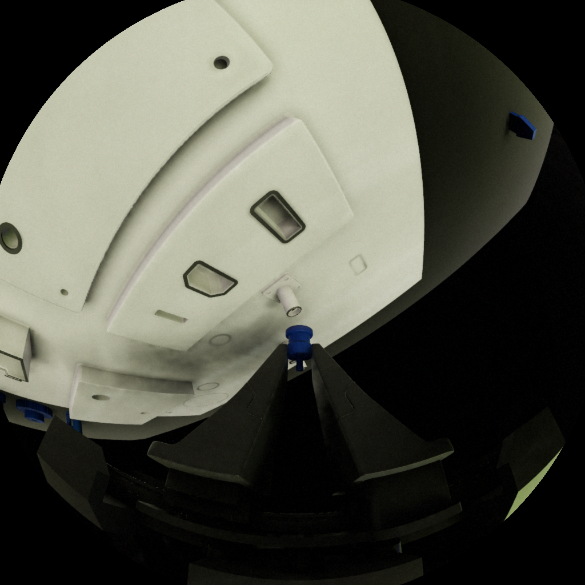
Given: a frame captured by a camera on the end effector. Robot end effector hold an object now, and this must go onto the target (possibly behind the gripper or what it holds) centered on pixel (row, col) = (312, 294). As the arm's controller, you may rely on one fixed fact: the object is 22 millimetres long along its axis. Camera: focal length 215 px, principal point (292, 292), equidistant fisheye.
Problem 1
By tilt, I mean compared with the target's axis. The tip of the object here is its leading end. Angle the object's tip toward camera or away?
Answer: toward

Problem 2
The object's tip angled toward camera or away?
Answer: away

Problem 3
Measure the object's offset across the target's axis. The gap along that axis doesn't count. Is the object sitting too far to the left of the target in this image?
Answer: Yes

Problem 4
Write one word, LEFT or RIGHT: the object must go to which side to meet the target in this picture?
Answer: RIGHT

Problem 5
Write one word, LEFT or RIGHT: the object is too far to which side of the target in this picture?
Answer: LEFT

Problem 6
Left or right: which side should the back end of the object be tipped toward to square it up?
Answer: Right

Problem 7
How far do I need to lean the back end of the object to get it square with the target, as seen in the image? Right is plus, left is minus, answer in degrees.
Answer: 22.2°

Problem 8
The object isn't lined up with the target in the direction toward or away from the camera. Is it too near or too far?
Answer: Too far
